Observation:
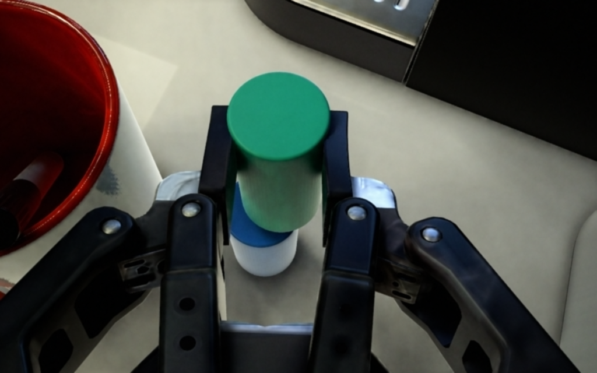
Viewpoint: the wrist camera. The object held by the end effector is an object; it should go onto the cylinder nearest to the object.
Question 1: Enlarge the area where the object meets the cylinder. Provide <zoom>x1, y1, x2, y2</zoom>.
<zoom>180, 80, 410, 310</zoom>
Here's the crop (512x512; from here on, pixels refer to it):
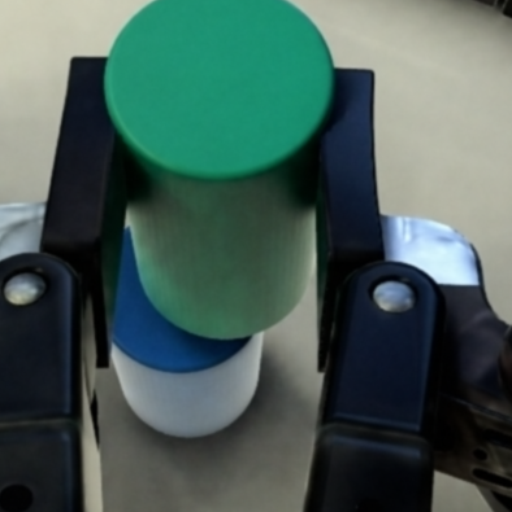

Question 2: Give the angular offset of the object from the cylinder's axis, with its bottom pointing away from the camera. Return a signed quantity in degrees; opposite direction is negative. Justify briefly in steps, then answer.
If it were straight, the object would be seen about 18° from end-on
It's seen about 23° from end-on
Its tail end leans 23 - 18 = 5° away from the camera, so its bottom points towards the camera
So: -5

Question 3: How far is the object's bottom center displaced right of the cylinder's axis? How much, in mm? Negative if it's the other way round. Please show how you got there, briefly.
Bottom at (225, 258), cylinder at (181, 287)
Gap along the axis ≈ 5.9 mm
Pushed straight on, it lands at (225, 269)
Its miss has a component of 46.0 px right
Scale that way ≈ 5.86 px/mm
Offset = 46.0 / 5.86 = 7.8 mm
So: 7.8

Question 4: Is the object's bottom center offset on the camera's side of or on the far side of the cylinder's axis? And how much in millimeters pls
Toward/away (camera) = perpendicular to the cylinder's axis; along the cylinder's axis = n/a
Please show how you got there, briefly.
Bottom at (225, 258), cylinder at (181, 287)
Gap along the axis ≈ 5.9 mm
Pushed straight on, it lands at (225, 269)
Its miss has a component of 15.4 px away from the camera
Scale that way ≈ 5.58 px/mm
Offset = 15.4 / 5.58 = 2.8 mm
So: 2.8 mm to the far side
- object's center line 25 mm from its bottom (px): (223, 193)
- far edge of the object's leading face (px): (220, 179)
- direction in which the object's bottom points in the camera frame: [-0.01, 0.41, 0.91]
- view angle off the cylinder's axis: 17°
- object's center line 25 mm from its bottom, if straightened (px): (225, 206)
